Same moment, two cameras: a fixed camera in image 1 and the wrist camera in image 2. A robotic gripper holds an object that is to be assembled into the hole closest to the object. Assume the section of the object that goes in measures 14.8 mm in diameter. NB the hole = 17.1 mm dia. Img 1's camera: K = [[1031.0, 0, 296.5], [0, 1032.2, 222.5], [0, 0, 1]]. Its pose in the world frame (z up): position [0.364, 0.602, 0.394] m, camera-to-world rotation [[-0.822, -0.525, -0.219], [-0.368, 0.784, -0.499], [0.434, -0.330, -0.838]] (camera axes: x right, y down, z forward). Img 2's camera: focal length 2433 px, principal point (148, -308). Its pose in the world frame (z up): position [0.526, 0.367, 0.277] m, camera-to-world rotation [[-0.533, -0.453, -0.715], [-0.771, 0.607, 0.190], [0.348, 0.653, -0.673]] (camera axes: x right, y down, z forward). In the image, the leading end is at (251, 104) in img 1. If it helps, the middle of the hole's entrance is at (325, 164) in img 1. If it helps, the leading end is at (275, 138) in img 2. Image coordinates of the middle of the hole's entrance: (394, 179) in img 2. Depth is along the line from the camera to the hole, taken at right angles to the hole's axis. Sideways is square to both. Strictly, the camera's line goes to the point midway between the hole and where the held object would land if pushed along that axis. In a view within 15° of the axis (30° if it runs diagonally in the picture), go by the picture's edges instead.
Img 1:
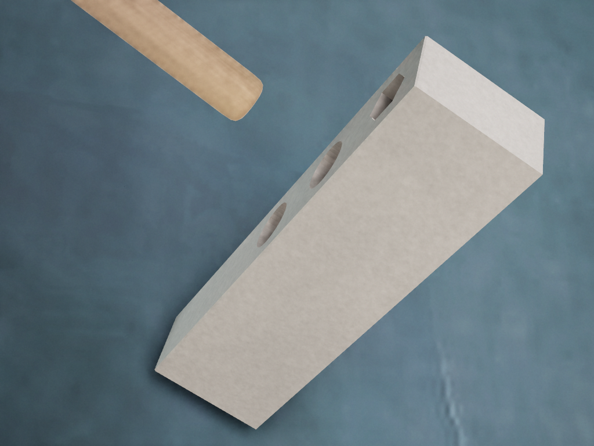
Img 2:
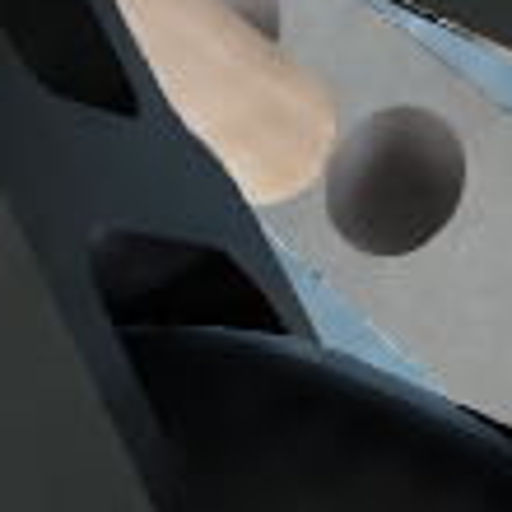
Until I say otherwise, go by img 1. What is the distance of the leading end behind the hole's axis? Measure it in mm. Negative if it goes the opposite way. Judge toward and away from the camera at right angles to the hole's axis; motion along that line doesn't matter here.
-5.4

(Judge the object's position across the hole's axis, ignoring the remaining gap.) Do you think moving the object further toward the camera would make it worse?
Yes

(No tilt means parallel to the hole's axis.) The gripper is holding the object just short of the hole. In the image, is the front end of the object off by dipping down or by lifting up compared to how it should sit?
down

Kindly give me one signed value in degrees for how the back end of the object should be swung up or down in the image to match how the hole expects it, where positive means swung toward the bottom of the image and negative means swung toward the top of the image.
+3.7°

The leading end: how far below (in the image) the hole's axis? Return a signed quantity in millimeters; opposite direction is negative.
-2.9

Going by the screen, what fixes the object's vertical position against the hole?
Bring it lower

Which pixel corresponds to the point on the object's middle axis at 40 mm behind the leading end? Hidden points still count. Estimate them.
(138, 18)

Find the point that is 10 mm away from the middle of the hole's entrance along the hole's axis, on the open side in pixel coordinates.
(298, 147)

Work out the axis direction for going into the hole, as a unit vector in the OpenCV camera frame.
[0.82, 0.53, 0.22]

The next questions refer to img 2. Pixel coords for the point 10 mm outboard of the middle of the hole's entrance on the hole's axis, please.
(350, 150)

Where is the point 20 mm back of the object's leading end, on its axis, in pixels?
(180, 74)

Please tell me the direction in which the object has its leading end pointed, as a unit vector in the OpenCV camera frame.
[0.48, 0.44, 0.76]

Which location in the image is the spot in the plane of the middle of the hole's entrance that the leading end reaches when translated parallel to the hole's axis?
(412, 227)

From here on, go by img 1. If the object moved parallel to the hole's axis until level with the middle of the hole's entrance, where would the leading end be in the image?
(334, 159)

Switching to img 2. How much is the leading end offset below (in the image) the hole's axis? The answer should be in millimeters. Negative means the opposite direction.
3.2

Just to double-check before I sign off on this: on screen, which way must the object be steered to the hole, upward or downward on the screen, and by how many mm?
Upward, 3.2 mm
